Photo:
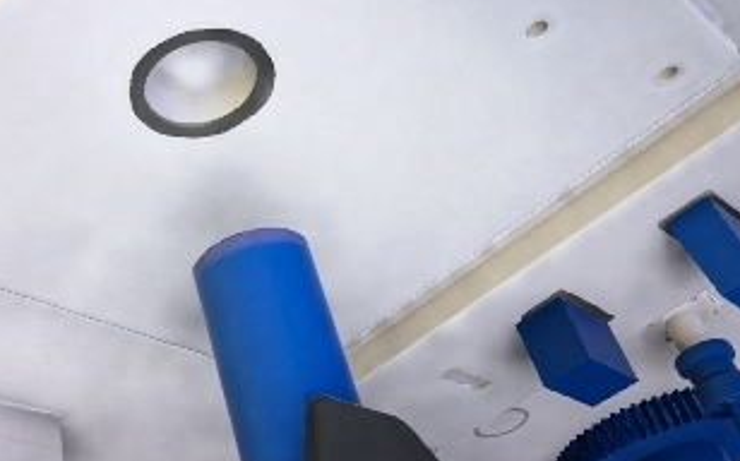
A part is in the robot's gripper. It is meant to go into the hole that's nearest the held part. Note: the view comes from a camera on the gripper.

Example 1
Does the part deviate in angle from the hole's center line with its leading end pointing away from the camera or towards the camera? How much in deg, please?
9 deg towards
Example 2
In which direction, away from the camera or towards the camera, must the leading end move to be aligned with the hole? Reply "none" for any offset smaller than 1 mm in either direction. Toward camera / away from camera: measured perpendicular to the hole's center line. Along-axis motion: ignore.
Towards
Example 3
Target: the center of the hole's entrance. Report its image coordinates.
x=201, y=86
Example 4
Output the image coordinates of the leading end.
x=249, y=257
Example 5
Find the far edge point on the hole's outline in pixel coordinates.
x=212, y=125
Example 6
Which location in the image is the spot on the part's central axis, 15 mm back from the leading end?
x=280, y=360
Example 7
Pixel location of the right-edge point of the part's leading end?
x=307, y=240
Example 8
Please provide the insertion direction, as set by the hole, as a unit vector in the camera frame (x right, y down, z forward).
[-0.20, -0.74, 0.64]
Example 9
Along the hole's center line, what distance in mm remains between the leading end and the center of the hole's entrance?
29.7 mm
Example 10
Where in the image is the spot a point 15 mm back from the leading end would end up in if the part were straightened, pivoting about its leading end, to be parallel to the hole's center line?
x=276, y=353
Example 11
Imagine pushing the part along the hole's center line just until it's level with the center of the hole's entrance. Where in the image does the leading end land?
x=207, y=103
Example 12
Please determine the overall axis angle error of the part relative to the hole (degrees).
9
